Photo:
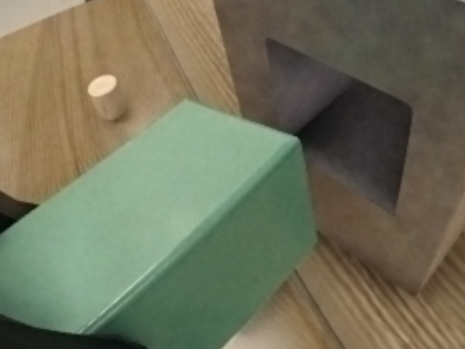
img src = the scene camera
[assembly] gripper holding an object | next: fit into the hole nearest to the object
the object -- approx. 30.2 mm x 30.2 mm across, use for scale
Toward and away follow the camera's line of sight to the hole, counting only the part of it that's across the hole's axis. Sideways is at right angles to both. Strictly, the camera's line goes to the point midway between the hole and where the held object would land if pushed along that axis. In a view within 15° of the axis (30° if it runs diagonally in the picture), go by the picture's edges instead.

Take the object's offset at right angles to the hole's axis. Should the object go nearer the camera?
Yes

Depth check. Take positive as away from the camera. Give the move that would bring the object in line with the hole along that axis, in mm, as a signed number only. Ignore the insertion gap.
-13

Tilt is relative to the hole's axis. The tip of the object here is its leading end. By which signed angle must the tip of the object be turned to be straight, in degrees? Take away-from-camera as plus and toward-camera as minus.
-8.8°

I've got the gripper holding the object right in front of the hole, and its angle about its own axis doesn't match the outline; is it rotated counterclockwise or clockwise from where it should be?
It's rotated 8.2° counterclockwise from where it should be.
